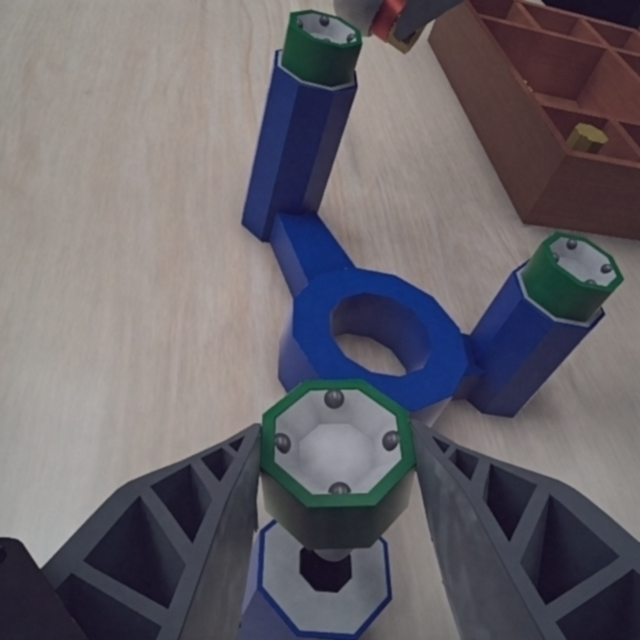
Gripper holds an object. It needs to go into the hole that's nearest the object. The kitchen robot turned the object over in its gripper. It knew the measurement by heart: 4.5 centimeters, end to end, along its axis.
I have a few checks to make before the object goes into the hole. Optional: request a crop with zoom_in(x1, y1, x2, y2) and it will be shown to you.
zoom_in(260, 450, 450, 640)
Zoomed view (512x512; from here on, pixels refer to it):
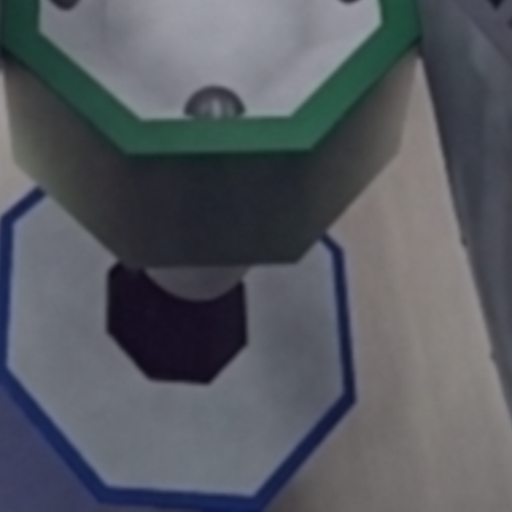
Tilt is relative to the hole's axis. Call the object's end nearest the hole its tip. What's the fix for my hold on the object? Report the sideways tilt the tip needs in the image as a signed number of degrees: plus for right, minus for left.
-15°
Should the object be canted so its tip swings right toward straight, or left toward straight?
Left
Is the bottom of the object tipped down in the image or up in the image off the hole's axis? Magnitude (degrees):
down, 3 deg
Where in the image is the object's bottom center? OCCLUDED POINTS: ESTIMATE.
x=196, y=249
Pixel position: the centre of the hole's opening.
x=177, y=307
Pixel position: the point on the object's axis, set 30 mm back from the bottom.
x=203, y=75
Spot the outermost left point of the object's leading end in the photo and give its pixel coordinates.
x=139, y=250
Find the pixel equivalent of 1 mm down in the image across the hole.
10.3
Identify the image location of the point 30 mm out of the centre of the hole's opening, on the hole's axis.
x=269, y=175
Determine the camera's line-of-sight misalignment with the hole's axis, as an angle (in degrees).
26 deg
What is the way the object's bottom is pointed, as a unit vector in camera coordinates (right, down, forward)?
[0.00, 0.72, 0.69]
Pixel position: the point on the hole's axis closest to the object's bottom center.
x=211, y=258
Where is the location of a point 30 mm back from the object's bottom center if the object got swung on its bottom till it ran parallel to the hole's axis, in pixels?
x=298, y=99
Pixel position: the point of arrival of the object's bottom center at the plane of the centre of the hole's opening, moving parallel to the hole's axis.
x=162, y=299
